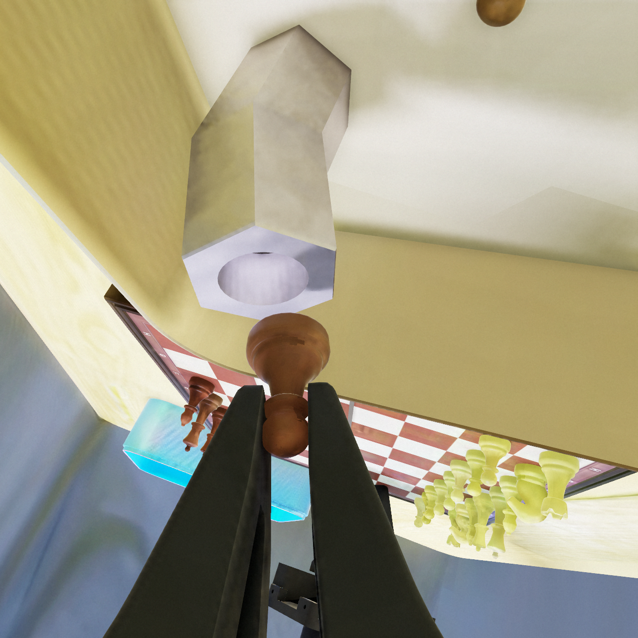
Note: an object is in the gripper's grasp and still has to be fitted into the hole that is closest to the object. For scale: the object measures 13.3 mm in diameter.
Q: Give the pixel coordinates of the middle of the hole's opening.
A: (263, 280)

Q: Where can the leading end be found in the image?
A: (288, 340)

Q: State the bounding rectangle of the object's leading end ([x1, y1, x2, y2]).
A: [247, 311, 329, 366]

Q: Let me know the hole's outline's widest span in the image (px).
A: 91

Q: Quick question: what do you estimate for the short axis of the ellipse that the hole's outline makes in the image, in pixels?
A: 53

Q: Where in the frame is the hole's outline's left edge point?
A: (217, 282)

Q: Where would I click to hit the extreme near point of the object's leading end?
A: (288, 310)

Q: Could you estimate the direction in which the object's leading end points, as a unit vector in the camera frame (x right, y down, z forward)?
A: [-0.04, -0.70, 0.71]

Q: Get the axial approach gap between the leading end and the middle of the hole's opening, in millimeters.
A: 11.6

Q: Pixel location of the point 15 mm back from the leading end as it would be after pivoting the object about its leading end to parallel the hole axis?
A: (293, 431)

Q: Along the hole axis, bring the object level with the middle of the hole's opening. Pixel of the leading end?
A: (285, 281)

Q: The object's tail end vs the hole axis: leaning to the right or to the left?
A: Left

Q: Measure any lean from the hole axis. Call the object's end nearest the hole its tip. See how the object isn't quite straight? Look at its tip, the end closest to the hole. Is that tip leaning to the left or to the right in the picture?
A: Right

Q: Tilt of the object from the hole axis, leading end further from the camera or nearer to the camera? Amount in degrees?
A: 15° further

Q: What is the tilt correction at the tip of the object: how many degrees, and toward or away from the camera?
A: 15° toward the camera

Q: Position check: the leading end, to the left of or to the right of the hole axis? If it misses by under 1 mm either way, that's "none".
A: Right

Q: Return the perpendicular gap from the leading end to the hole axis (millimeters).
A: 3.7
